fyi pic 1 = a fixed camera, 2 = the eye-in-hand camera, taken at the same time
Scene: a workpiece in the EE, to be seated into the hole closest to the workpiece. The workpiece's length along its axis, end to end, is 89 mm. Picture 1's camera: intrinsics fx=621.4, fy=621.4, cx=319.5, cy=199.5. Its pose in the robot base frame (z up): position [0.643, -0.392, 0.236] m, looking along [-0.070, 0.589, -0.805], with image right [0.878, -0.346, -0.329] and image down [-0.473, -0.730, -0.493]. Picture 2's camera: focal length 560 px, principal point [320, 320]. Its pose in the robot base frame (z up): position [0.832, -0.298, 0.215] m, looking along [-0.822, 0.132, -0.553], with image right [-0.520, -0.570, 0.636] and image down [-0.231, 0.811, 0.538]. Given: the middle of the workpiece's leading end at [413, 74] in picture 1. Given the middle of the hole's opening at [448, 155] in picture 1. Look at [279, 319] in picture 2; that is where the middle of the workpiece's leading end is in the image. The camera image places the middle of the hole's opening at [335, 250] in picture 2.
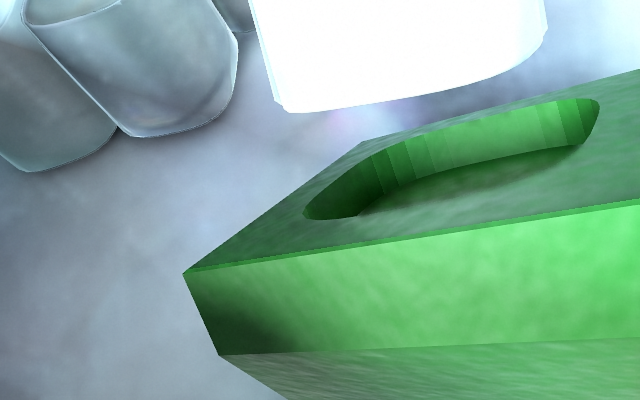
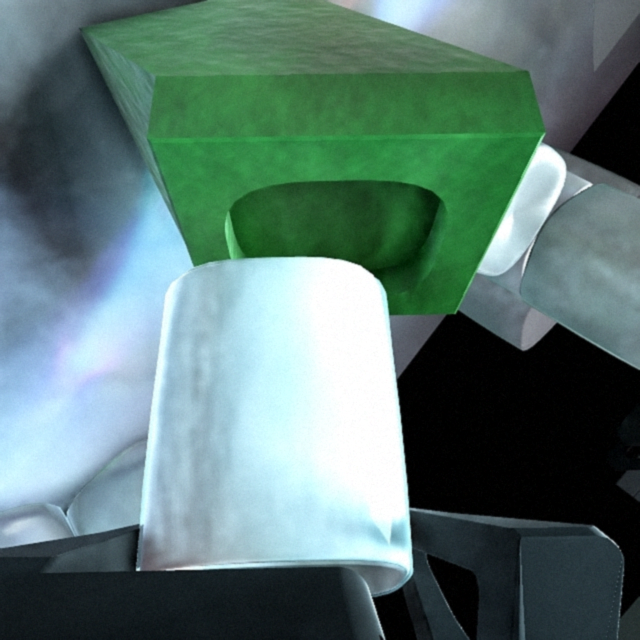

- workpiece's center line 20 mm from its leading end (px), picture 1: [399, 8]
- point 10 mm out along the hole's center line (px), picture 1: [437, 121]
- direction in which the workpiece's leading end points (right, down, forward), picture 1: [0.25, 0.92, 0.30]
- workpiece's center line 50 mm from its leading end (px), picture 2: [279, 452]
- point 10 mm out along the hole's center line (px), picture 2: [336, 274]
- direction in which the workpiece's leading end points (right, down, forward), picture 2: [-0.04, -0.84, 0.55]
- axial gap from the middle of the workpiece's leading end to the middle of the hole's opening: 21.9 mm
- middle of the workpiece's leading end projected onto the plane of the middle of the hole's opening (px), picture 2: [279, 268]
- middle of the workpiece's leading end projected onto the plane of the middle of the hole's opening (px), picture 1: [435, 141]

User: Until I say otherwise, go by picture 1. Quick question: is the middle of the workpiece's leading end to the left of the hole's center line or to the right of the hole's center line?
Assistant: left

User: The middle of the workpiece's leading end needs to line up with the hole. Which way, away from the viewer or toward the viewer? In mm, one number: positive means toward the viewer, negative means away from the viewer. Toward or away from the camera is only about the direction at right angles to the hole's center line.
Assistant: 23.4

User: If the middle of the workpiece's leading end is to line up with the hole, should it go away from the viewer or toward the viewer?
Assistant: toward

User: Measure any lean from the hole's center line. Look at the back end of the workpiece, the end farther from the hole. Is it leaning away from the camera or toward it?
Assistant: Toward it

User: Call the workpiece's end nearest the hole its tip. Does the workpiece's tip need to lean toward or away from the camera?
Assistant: It needs to lean toward the camera.

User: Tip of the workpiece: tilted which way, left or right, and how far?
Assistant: 6° to the left

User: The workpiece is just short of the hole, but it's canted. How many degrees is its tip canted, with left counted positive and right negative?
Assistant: +6°

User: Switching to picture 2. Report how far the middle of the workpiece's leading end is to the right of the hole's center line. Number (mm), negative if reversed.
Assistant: -20.8

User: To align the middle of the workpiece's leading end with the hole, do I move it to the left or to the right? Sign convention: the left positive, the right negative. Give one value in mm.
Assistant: -20.8
